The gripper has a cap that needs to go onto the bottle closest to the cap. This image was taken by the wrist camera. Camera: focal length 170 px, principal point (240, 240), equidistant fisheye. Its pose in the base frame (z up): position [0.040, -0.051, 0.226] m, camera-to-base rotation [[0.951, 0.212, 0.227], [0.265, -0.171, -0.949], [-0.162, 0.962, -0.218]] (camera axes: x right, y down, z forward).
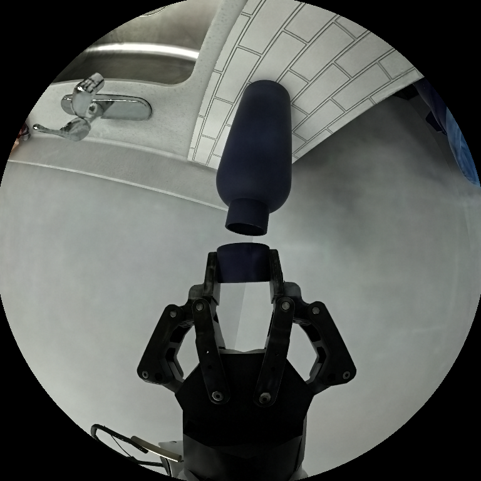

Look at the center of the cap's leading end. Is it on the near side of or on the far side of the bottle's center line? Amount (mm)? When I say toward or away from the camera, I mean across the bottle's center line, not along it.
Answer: Can't tell exactly from this view: somewhere between 13.0 mm to the near side and 0.0 mm. A closer look or another angle would help.
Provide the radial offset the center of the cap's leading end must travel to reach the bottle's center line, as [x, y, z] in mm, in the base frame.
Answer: [1.1, -5.3, 0.0]
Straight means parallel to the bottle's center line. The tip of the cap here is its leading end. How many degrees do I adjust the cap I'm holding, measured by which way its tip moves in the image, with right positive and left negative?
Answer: 11°
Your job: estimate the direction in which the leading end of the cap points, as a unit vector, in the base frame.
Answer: [-0.17, -0.09, -0.98]
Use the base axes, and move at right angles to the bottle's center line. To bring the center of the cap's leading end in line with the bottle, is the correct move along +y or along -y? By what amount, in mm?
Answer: Can't tell exactly from this view: probably between 12.0 mm -y and 2.0 mm -y. A closer look or another angle would help.
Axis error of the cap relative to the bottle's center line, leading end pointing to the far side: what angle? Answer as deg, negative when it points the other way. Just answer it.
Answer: +2
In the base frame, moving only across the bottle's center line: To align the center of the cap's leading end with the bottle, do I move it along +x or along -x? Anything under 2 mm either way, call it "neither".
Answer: neither
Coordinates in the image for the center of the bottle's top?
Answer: (245, 229)
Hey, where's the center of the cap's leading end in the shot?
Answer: (243, 248)
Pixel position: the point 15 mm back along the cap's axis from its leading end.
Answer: (243, 267)
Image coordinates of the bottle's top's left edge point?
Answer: (224, 226)
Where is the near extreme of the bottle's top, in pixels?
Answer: (246, 223)
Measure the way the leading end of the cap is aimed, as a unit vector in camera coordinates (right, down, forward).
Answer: [-0.03, -0.97, 0.26]
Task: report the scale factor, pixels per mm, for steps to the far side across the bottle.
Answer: 0.3
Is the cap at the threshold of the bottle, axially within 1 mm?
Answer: no
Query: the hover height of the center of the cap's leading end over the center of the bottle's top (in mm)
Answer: 17.4
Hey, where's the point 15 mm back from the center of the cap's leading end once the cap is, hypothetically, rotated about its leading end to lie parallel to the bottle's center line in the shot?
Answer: (240, 266)
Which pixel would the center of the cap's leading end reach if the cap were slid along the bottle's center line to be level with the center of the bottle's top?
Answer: (246, 228)
